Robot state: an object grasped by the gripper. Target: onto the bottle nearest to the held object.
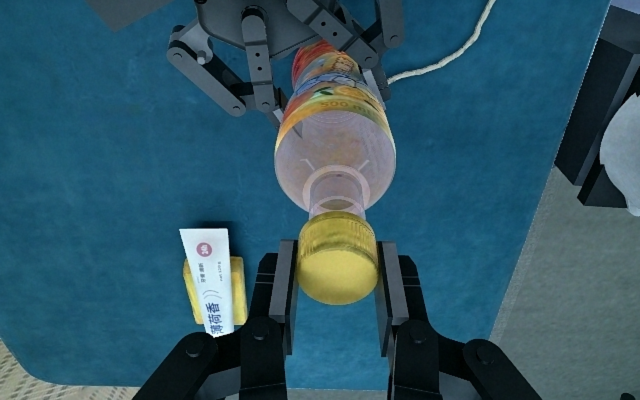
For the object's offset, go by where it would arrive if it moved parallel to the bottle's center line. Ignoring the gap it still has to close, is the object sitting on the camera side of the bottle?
Yes

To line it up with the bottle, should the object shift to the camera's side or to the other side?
the other side
